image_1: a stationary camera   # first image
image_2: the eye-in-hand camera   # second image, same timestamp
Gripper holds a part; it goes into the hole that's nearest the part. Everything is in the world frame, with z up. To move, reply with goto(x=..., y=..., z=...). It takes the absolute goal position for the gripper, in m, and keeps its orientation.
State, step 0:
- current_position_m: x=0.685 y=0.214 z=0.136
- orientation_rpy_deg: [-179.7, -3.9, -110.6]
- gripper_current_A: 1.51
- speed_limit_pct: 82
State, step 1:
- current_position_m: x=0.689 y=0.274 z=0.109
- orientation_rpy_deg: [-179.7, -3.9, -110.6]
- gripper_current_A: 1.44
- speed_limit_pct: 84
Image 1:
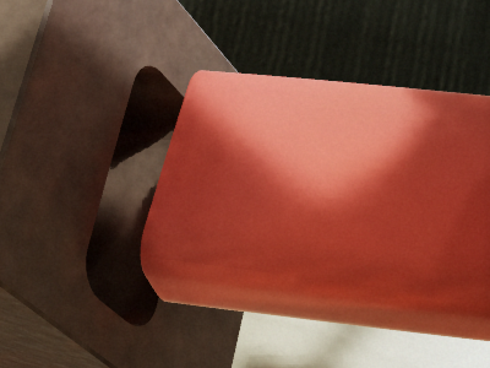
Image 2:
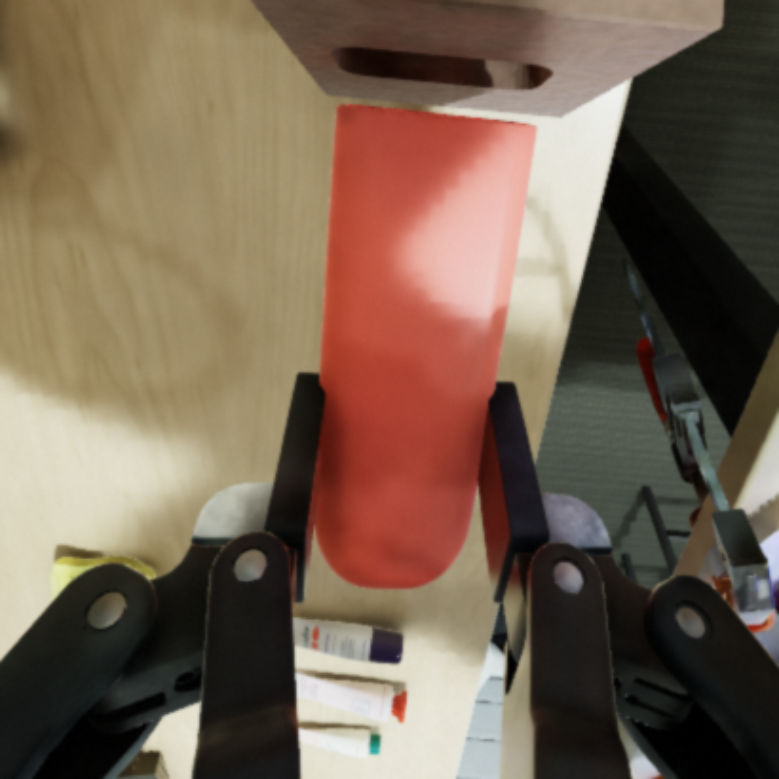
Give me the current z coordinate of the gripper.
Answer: 0.109

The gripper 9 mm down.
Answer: goto(x=0.689, y=0.274, z=0.100)
